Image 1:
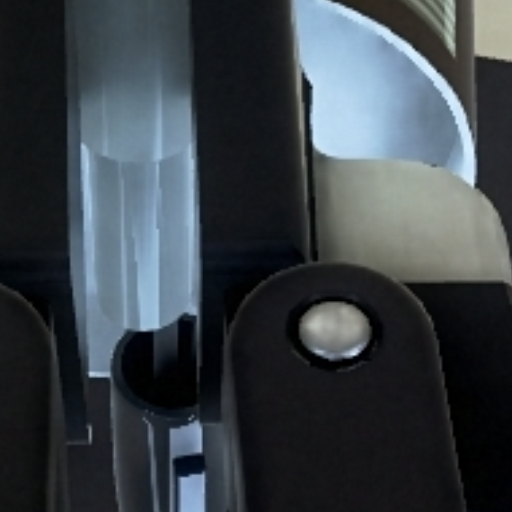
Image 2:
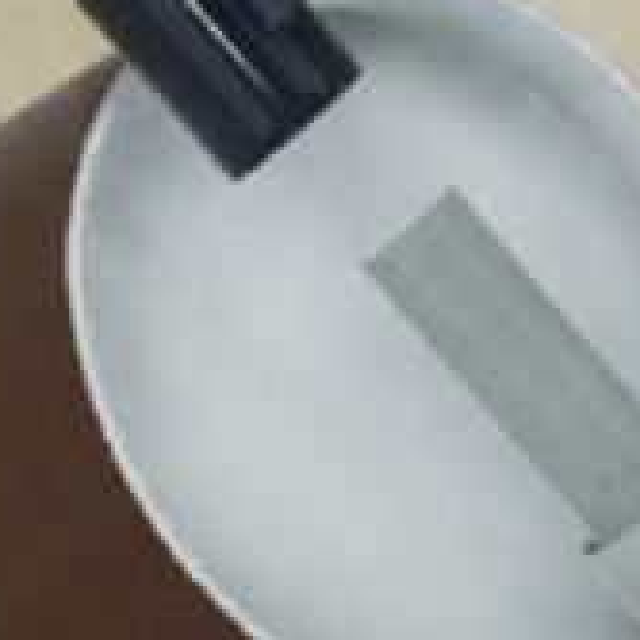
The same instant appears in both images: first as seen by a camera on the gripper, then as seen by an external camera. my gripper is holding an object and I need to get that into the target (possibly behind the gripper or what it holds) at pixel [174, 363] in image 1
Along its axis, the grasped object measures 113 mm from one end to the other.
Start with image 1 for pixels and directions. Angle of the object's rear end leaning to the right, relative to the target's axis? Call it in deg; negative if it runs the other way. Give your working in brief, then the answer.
Leading end at (143, 291)
30 mm back along its center line: (137, 80)
If it were straight, that would be at (139, 78)
The difference has a component of 1.9 px to the left
At about 12.31 px/mm, that's 1.9 / 12.31 = 0.2 mm
Its rear end leans asin(0.2 / 30) = 0° that way
=> 0
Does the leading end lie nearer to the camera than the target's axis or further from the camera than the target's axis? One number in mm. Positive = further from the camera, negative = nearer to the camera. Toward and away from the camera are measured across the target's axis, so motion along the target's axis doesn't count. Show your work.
Image 1: leading end at (143, 291), target at (174, 363)
Image 2: leading end at (404, 224), target at (299, 129)
Let g be the gap along the axis, d the offset away from image 1's camera, and s the offset to the right in image 1
s ≈ -2.9 mm
In image 1 it looks 6.7 mm out along the axis: 0.54 g + 0.84 d + 0.01 s = 6.7
In image 2 it looks 10.0 mm out along the axis: 1.0 g - 0.02 d + 0.02 s = 10.0
Solving: g = 10.1 mm, d = 1.5 mm
=> +1.5
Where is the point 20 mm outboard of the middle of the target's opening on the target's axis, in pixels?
(174, 240)
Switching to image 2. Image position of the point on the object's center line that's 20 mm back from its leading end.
(584, 433)
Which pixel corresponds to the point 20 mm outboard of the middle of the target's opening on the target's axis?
(482, 343)
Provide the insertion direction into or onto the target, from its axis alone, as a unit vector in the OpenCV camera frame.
[-0.65, -0.75, -0.12]
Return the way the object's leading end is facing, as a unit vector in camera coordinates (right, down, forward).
[-0.66, -0.75, -0.12]
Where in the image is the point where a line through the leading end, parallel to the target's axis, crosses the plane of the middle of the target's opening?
(312, 116)
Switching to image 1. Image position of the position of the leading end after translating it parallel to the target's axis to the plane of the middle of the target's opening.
(144, 350)
